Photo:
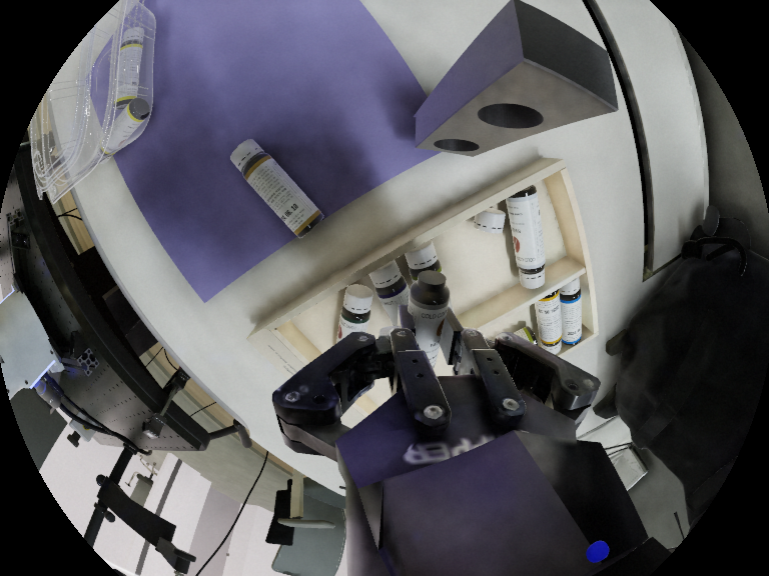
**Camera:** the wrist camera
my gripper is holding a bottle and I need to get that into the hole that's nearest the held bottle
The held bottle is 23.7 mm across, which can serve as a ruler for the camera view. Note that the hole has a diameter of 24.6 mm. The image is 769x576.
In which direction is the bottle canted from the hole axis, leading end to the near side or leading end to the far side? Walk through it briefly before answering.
If it were straight, the bottle would be seen about 102° from end-on
It's seen about 119° from end-on
Its tail end leans 119 - 102 = 17° to the far side, so its leading end points to the near side
=> near side
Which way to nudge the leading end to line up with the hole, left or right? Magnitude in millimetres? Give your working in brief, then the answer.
Leading end at (432, 277), hole at (456, 145)
Gap along the axis ≈ 73.4 mm
Pushed straight in, it lands at (440, 145)
Its miss has a component of 15.9 px left
Scale that way ≈ 1.86 px/mm
Offset = 15.9 / 1.86 = 8.5 mm
=> 8.5 mm right
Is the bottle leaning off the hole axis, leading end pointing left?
no
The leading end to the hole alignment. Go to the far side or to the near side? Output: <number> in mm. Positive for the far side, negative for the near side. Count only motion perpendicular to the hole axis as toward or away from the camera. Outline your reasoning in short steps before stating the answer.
Leading end at (432, 277), hole at (456, 145)
Gap along the axis ≈ 73.4 mm
Pushed straight in, it lands at (440, 145)
Its miss has a component of 0.6 px to the far side
Scale that way ≈ 0.48 px/mm
Offset = 0.6 / 0.48 = 1.2 mm
=> -1.2
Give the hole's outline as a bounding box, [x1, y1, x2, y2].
[433, 139, 479, 151]
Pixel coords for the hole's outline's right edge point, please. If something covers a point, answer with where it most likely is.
(479, 147)
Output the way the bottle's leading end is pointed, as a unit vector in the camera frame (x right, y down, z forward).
[0.03, -0.85, -0.53]
